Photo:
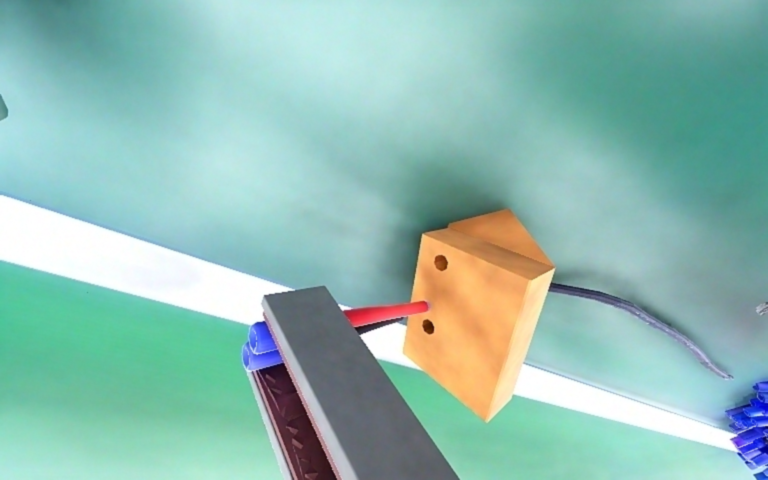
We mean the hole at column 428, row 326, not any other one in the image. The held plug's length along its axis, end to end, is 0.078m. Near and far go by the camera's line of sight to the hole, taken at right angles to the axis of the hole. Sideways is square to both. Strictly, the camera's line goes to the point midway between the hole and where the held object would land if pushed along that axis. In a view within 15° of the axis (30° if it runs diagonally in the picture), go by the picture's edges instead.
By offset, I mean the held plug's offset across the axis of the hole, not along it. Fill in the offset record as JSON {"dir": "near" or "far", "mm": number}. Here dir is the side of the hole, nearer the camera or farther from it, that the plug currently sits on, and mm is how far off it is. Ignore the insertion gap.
{"dir": "near", "mm": 7.9}

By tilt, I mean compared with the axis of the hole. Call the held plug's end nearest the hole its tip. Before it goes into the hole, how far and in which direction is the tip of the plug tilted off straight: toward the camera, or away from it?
4.2° away from the camera

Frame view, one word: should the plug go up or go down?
down

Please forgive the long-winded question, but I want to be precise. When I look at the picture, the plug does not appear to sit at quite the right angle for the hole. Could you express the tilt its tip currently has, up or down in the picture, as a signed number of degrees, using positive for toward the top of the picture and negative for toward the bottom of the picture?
-6.9°

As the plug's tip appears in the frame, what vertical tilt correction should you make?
Tip tilted up

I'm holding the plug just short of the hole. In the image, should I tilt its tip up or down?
Up
